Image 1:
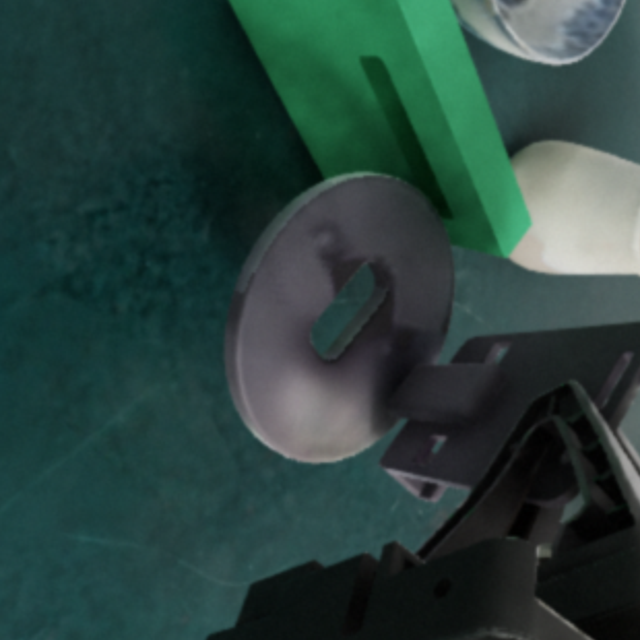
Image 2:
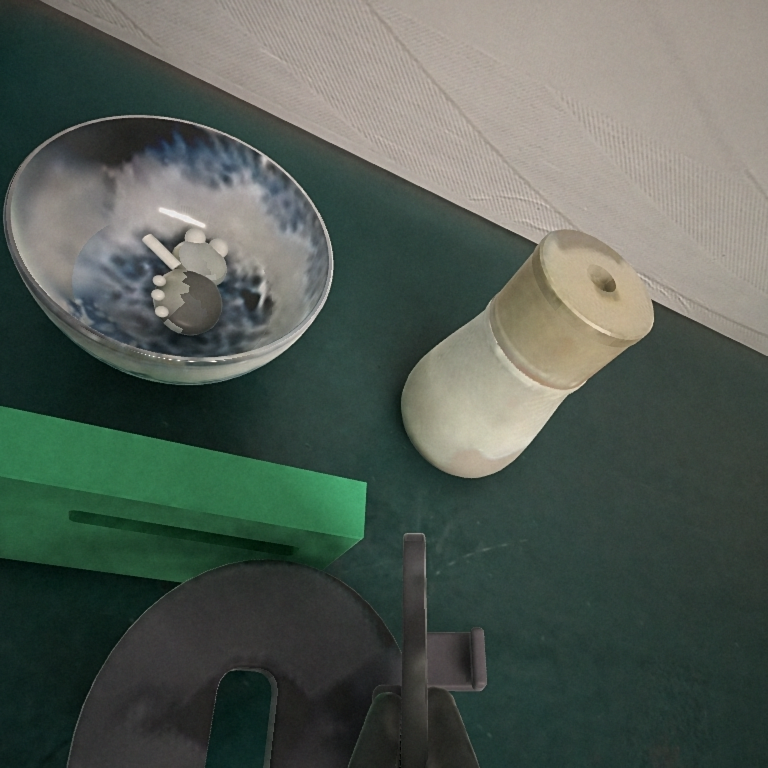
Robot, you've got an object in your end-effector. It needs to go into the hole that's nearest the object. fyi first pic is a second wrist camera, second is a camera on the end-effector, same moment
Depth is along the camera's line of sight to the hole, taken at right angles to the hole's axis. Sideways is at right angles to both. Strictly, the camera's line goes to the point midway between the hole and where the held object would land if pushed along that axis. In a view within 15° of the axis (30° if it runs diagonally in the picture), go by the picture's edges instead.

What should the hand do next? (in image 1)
Shift the object 22.2 mm left and 16.6 mm towards the camera. Then push it straight in.
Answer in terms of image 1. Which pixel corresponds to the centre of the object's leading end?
[436, 219]
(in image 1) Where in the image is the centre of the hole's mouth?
[408, 143]
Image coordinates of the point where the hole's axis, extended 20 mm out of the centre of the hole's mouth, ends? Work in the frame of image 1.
[368, 186]
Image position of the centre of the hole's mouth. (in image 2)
[189, 534]
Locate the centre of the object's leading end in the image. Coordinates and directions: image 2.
[284, 562]
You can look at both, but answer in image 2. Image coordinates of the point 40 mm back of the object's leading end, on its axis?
[266, 721]
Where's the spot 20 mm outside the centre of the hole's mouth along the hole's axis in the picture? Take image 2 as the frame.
[172, 609]
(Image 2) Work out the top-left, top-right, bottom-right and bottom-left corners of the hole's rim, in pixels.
[68, 509], [301, 547], [291, 556], [68, 521]
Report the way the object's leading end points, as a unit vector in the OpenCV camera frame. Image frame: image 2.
[0.02, -0.84, 0.55]
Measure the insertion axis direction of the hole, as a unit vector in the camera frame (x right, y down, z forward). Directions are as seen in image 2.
[0.03, -0.83, 0.56]
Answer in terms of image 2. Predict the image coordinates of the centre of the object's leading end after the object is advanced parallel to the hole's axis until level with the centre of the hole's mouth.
[286, 548]
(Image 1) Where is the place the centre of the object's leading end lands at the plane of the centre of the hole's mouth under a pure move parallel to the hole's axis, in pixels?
[443, 211]
